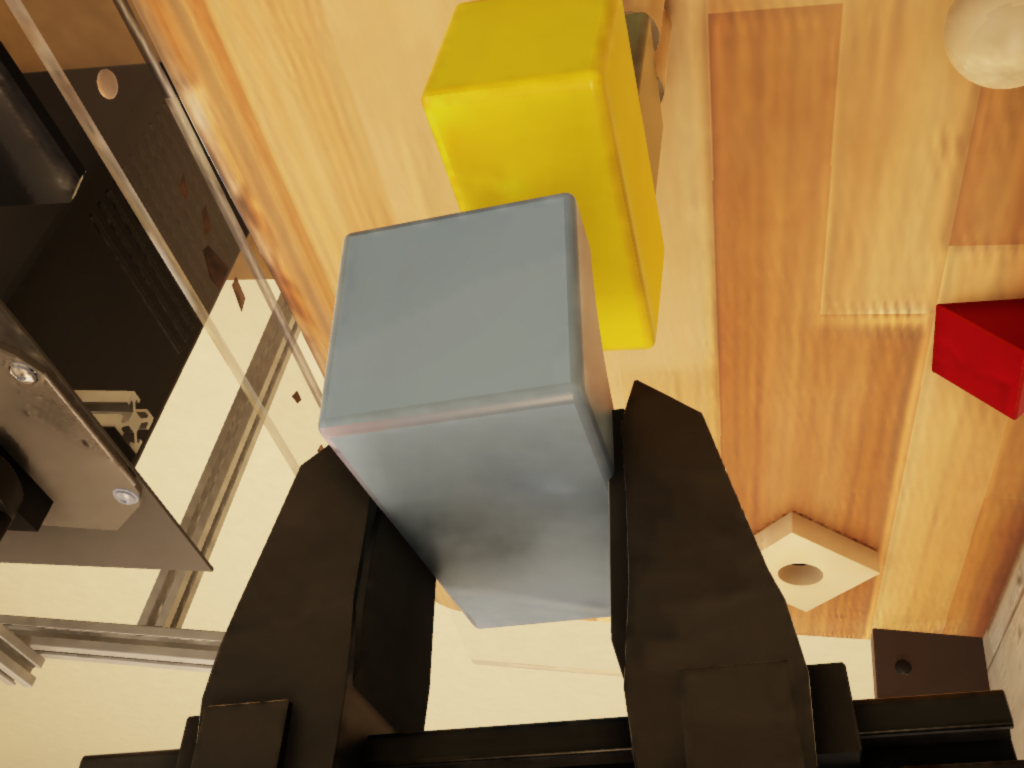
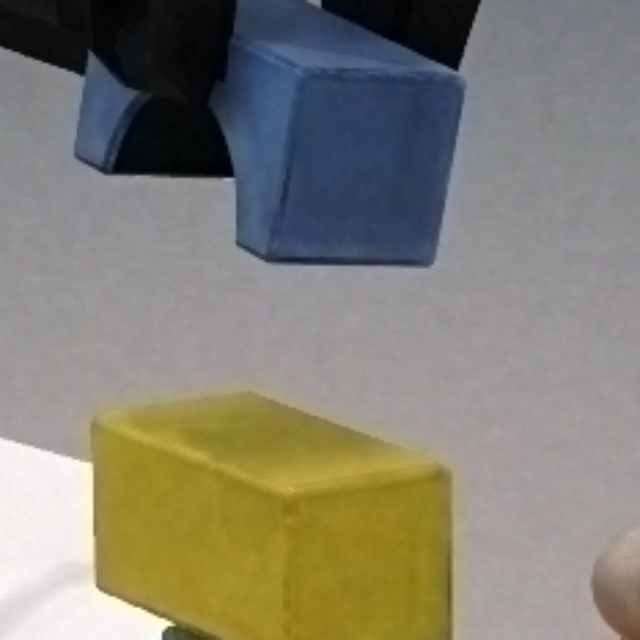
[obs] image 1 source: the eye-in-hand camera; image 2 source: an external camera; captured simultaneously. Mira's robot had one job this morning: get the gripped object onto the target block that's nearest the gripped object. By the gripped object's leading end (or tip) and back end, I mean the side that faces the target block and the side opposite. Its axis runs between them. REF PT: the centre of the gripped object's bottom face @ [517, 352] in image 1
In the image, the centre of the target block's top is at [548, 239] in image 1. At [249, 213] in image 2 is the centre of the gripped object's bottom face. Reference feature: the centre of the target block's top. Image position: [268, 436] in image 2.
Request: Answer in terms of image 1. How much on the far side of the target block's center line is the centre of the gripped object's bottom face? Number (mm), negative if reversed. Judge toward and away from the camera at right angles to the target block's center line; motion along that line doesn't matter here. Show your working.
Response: Image 1: leading end at [517, 352], target block at [548, 239]
Image 2: leading end at [249, 213], target block at [268, 436]
Let g be the gap along the axis, d the offset away from image 1's camera, and s the offset to the right in image 1
s ≈ -1.2 mm
In image 1 it looks 16.7 mm out along the axis: 0.68 g + 0.73 d = 16.7
In image 2 it looks 33.5 mm out along the axis: 0.97 g - 0.23 d + 0.04 s = 33.5
Solving: g = 32.8 mm, d = -7.7 mm
Answer: -7.7
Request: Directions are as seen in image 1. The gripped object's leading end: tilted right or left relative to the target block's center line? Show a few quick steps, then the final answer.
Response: Leading end at [517, 352]
20 mm back along its center line: [517, 473]
If it were straight, that would be at [493, 466]
The difference has a component of 25.1 px right
At about 7.57 px/mm, that's 25.1 / 7.57 = 3.3 mm
Its back end leans asin(3.3 / 20) = 9° that way, so its leading end points left
Answer: left
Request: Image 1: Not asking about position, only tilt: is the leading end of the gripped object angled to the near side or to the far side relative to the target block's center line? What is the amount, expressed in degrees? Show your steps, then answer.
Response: Leading end at [517, 352]
20 mm back along its center line: [517, 473]
If it were straight, that would be at [493, 466]
The difference has a component of 4.4 px to the far side
At about 4.19 px/mm, that's 4.4 / 4.19 = 1.1 mm
Its back end leans asin(1.1 / 20) = 3° that way, so its leading end points to the near side
Answer: near side, 3 degrees
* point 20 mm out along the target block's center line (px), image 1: [531, 324]
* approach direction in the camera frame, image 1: [0.16, -0.77, 0.62]
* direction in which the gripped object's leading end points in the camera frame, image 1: [0.00, -0.82, 0.57]
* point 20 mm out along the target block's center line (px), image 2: [266, 306]
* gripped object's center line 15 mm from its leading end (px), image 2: [265, 116]
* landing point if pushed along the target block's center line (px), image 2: [252, 425]
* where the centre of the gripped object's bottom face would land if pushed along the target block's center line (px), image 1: [548, 204]
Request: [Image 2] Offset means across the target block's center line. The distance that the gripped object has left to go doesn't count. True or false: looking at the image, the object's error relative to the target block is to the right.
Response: False
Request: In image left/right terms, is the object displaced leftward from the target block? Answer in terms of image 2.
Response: Yes
